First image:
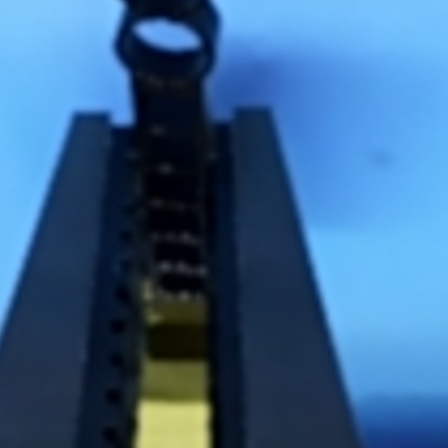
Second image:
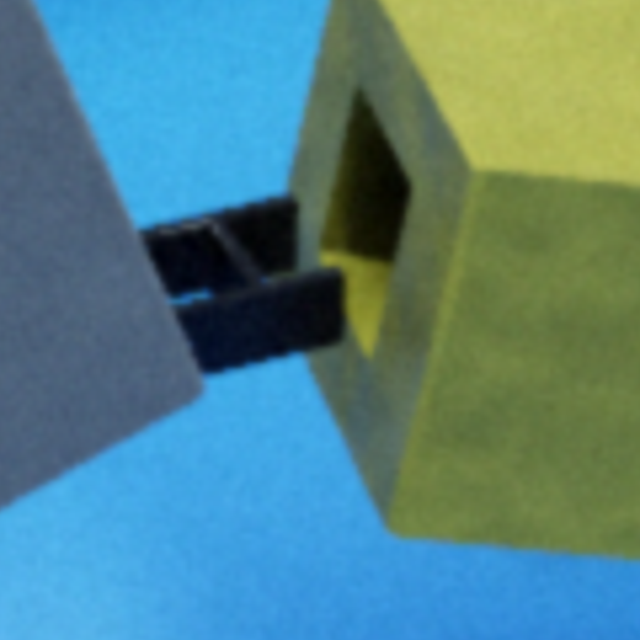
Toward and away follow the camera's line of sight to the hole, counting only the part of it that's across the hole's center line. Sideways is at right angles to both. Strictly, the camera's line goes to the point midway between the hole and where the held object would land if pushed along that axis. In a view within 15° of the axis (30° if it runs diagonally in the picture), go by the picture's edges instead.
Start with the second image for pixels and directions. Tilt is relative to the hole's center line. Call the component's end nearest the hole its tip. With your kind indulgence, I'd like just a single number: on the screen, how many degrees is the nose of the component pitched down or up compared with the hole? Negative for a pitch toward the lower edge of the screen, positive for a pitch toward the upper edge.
+18°

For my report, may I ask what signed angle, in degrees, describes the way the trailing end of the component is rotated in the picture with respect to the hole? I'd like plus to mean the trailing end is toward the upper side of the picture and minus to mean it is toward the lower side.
-18°

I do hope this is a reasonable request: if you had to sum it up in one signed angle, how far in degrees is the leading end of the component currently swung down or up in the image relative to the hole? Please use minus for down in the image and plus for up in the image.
+18°

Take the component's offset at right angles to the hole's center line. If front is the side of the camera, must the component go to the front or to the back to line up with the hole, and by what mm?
To the back, 1.1 mm.

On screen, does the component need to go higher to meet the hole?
Yes

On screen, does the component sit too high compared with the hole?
No
